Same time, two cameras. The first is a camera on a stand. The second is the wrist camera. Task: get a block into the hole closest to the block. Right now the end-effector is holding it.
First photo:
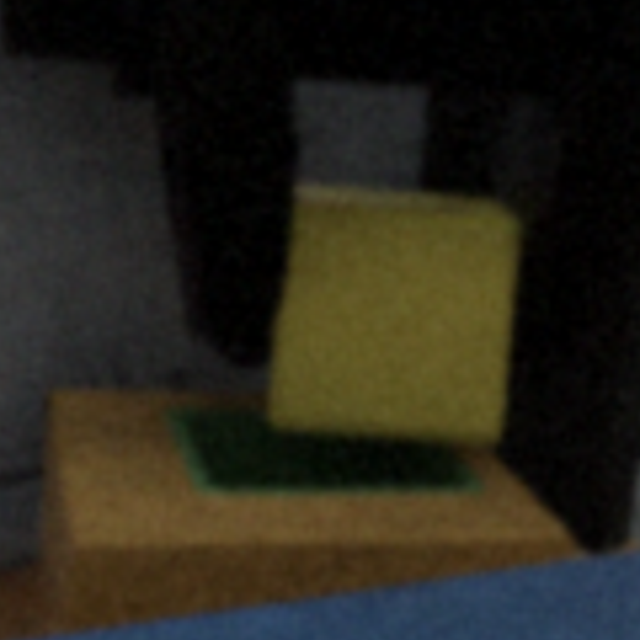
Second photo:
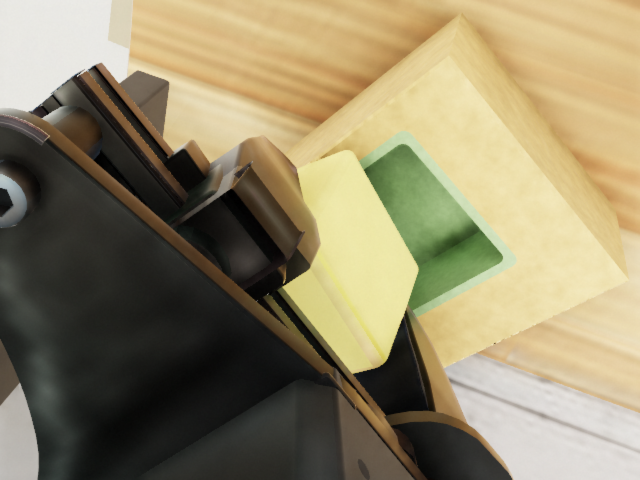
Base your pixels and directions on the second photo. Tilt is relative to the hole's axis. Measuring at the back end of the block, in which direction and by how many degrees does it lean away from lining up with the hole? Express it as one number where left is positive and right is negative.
+3.0°
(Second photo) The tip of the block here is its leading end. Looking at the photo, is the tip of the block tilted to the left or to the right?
To the right.
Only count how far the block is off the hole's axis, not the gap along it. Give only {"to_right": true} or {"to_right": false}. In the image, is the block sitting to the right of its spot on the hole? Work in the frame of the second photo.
{"to_right": false}
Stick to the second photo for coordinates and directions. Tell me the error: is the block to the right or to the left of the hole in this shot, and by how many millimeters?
To the left, 14 millimeters
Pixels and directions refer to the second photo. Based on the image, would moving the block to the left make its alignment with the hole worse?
Yes
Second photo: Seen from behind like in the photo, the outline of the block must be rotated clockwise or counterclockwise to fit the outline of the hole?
counterclockwise
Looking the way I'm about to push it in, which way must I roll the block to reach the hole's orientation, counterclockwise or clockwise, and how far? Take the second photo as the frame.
Counterclockwise, 13.1°.
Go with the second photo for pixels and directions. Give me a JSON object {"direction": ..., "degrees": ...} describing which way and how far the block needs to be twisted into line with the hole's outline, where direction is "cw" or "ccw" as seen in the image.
{"direction": "ccw", "degrees": 13.1}
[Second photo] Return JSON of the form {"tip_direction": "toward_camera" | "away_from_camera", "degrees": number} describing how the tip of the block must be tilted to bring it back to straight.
{"tip_direction": "away_from_camera", "degrees": 3.5}
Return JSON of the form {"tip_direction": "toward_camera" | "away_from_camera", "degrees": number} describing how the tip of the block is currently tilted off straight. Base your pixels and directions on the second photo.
{"tip_direction": "toward_camera", "degrees": 3.5}
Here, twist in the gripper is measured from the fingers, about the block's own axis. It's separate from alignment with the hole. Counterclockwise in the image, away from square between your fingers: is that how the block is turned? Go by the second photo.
No
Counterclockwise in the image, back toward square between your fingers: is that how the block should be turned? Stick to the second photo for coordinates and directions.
Yes
